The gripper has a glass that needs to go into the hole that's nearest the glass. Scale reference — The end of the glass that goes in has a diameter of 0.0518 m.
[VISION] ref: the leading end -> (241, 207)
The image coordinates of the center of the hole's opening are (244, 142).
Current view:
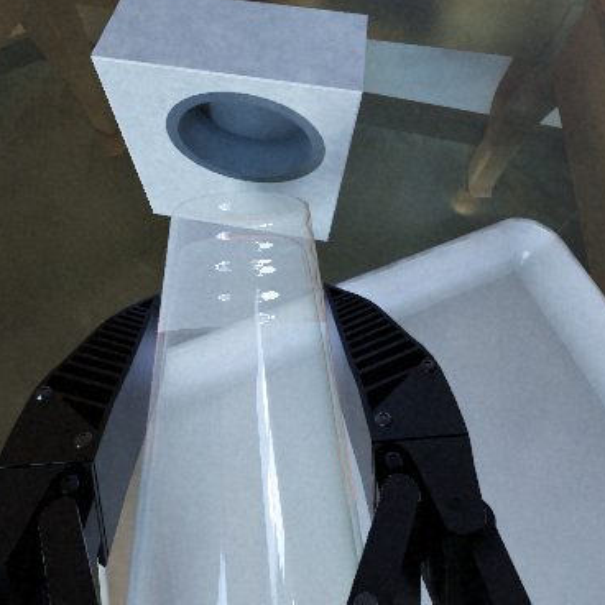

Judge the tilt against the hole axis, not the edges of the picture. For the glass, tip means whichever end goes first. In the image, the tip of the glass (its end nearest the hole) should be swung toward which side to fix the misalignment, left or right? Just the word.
right
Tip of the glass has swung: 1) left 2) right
1
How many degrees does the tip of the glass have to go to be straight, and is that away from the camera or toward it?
10°, away from the camera
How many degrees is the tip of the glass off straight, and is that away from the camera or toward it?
10°, toward the camera
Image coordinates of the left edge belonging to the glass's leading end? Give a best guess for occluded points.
(172, 208)
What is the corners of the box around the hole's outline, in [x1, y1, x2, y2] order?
[178, 100, 312, 177]
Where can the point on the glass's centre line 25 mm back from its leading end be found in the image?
(242, 281)
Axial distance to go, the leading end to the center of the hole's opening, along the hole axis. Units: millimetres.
27.1 mm
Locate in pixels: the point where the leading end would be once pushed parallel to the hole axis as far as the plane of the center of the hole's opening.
(254, 144)
